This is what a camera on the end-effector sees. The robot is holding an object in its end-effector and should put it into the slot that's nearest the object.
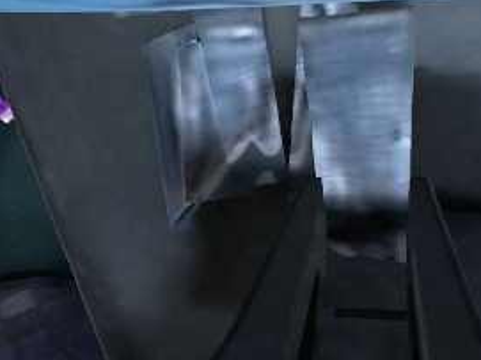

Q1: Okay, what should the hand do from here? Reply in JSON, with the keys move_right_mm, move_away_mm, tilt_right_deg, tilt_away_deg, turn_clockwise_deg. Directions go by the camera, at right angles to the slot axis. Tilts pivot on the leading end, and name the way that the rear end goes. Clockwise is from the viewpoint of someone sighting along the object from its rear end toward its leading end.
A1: {"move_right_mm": 1.5, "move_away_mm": 1.9, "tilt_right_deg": 1, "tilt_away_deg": 16, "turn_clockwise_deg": 0}
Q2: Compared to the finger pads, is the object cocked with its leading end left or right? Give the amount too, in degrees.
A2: right, 1 degree
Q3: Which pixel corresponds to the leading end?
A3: (366, 258)
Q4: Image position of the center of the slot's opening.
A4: (374, 314)
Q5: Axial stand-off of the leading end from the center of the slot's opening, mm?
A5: 18 mm
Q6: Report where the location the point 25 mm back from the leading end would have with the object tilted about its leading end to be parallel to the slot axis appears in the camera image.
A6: (363, 155)
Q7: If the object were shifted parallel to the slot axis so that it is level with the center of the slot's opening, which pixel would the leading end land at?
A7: (368, 321)
